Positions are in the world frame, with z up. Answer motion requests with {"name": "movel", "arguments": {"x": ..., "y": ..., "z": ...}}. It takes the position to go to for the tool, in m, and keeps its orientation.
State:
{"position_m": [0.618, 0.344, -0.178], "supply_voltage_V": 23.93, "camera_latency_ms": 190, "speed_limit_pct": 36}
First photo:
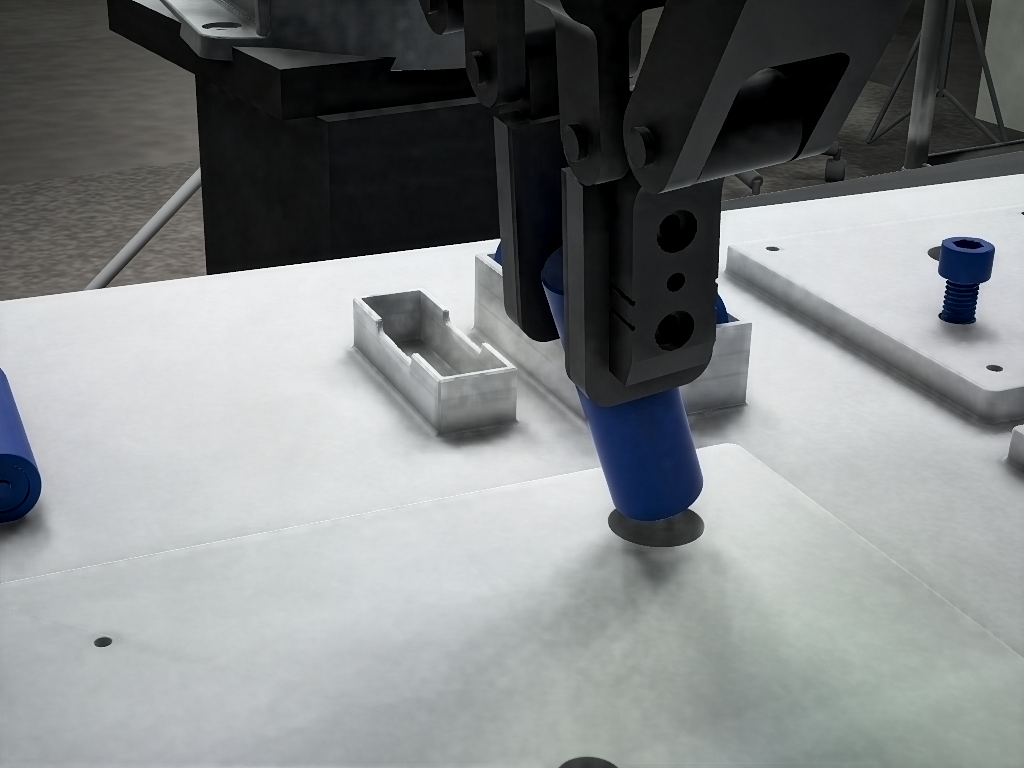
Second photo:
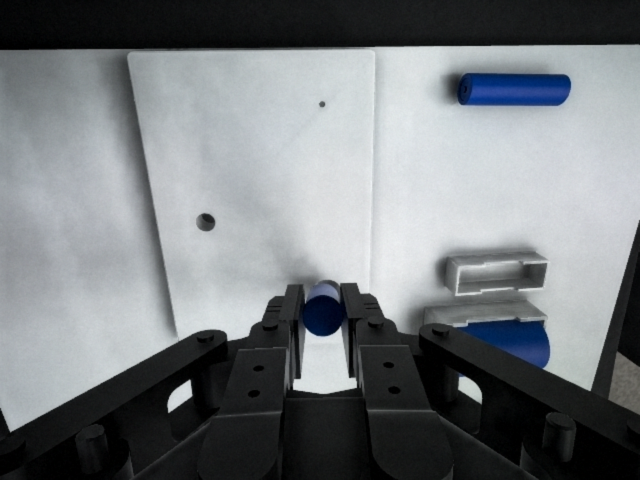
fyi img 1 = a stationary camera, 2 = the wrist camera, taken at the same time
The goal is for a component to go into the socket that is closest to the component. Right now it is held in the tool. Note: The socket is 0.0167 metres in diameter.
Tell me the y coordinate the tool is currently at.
0.344
